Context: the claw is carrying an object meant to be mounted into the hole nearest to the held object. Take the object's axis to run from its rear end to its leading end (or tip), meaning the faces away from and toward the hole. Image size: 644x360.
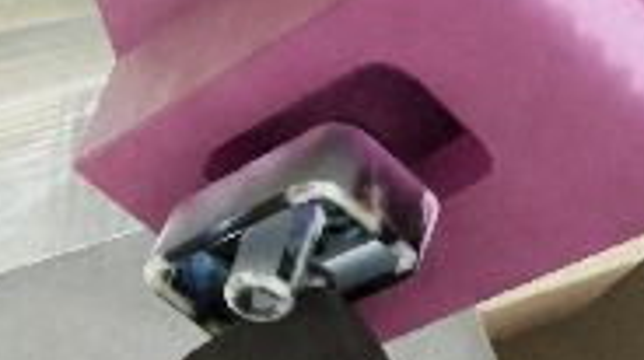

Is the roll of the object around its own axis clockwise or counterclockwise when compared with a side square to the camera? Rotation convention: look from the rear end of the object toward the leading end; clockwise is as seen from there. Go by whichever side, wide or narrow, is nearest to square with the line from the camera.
clockwise

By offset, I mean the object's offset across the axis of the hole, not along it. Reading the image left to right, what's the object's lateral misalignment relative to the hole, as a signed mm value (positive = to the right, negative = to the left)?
-2 mm

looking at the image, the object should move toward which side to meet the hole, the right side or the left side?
the right side

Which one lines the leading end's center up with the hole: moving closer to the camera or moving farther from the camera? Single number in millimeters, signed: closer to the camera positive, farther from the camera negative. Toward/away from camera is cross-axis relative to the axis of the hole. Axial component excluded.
3

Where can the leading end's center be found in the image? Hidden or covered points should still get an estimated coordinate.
(301, 201)

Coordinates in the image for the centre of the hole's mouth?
(344, 167)

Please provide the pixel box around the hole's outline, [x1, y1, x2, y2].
[184, 51, 515, 267]

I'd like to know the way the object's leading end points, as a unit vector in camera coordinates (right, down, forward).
[0.22, -0.73, 0.65]

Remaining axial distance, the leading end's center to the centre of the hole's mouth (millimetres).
2 mm

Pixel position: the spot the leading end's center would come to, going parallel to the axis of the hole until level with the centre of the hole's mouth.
(308, 180)
